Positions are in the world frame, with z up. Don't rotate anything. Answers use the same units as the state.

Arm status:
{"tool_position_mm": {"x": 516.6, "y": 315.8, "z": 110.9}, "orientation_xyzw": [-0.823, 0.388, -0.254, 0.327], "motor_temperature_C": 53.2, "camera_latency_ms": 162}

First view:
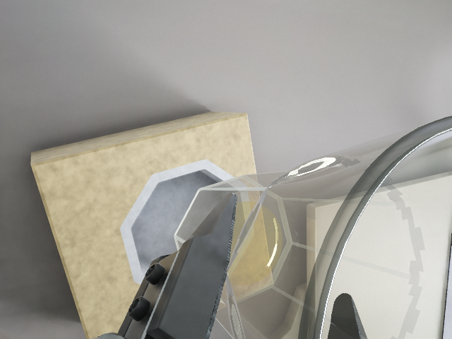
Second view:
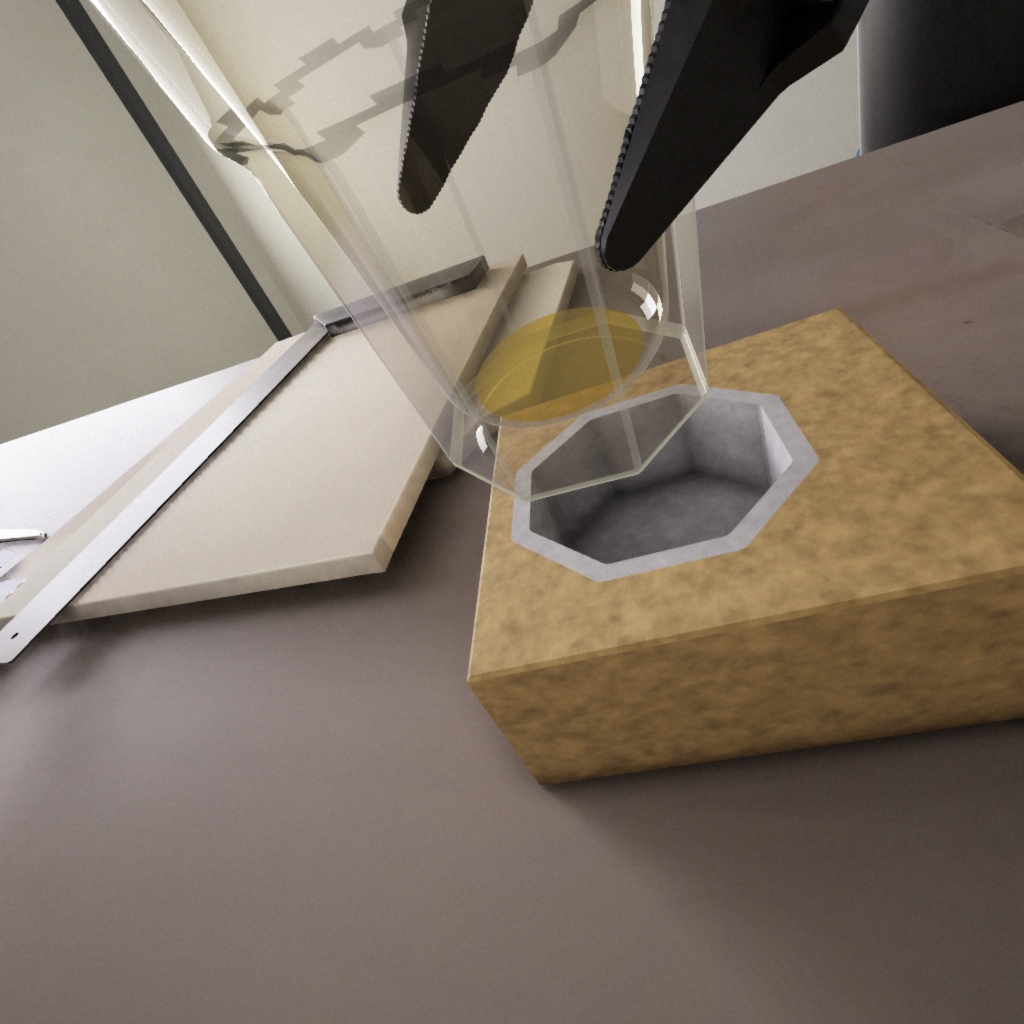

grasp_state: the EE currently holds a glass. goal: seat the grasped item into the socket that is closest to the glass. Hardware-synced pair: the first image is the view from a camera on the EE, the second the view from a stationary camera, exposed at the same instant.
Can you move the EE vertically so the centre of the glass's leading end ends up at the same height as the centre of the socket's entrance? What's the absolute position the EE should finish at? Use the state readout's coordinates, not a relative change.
{"x": 516.6, "y": 315.8, "z": 87.2}
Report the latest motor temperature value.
53.2 C
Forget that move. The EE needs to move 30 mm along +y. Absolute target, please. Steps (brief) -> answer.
Now at {"x": 516.6, "y": 315.8, "z": 110.9}
Move by {"x": 0.0, "y": 30.0, "z": 0.0}
x: 516.6 + 0.0 = 516.6
y: 315.8 + 30.0 = 345.8
z: 110.9 + 0.0 = 110.9
So: {"x": 516.6, "y": 345.8, "z": 110.9}
